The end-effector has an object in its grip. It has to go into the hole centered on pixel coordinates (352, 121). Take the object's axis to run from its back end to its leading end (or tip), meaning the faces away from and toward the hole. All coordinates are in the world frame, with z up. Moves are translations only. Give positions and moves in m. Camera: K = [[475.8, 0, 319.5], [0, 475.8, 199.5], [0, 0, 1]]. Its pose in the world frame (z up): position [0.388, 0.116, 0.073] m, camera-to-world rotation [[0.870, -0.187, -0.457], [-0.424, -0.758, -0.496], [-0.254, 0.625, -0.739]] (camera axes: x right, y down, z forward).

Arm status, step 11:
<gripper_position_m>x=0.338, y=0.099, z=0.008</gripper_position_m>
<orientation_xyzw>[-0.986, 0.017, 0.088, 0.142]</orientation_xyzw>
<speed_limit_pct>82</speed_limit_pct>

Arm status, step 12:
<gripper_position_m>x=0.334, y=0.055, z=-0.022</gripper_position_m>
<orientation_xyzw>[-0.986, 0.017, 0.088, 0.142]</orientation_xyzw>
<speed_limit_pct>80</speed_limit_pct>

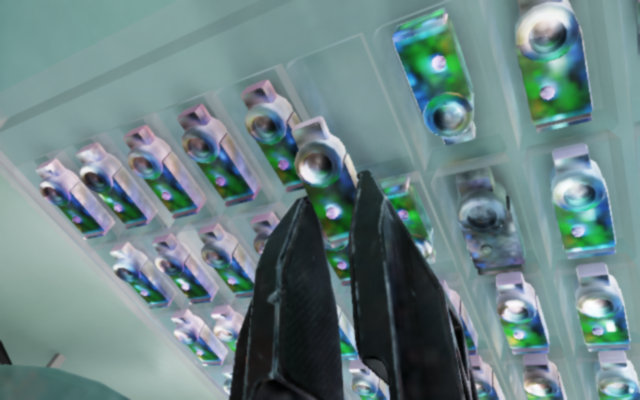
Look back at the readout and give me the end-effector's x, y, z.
x=0.334, y=0.055, z=-0.022

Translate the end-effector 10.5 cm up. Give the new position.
x=0.334, y=0.055, z=0.083

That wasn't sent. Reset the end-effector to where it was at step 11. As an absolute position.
x=0.338, y=0.099, z=0.008

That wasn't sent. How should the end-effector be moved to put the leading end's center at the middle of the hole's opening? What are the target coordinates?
x=0.342, y=0.064, z=-0.031
